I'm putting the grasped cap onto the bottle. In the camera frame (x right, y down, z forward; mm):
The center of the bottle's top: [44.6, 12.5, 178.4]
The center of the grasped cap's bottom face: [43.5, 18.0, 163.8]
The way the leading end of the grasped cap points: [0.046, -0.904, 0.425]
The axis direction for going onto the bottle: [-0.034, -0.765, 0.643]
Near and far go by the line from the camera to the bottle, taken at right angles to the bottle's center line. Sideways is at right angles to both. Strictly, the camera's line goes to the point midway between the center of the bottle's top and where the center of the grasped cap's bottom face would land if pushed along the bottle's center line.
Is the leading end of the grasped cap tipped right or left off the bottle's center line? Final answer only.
Right
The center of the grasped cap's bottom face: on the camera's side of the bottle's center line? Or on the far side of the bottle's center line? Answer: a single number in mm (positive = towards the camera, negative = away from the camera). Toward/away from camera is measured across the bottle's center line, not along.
7.8
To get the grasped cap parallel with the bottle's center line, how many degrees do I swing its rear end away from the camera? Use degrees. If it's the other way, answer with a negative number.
-13
